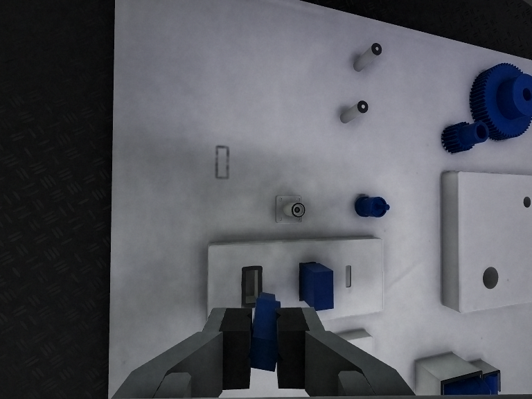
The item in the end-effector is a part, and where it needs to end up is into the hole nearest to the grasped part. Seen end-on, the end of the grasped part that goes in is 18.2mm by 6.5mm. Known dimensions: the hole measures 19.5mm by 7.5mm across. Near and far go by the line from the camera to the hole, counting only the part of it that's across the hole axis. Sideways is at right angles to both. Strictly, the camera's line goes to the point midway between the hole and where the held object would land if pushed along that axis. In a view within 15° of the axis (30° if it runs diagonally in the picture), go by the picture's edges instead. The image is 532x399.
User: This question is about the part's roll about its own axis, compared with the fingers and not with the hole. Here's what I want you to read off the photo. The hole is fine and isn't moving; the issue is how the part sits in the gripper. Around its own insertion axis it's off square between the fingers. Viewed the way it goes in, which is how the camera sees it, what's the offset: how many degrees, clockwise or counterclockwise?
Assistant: 10 degrees clockwise
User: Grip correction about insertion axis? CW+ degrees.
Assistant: -10°
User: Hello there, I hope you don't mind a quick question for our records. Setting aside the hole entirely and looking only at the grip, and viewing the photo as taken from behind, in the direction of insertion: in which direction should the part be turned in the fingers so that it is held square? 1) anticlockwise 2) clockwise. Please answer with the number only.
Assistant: 1
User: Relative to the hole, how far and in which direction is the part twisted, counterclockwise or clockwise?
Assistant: It's twisted 10° clockwise.
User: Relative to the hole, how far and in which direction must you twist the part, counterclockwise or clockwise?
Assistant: Twist it 10° counterclockwise.
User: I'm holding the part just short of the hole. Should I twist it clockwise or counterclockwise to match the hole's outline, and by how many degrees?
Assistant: Counterclockwise, 10 degrees.
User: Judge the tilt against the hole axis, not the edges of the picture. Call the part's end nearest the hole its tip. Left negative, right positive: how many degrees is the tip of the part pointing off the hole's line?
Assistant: 13°
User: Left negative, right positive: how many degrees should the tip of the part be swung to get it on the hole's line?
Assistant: -13°
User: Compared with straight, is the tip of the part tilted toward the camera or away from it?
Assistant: The tip is tilted 7° away from the camera.
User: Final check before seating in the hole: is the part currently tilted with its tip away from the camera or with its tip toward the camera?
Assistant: It is tilted with its tip 7° away from the camera.
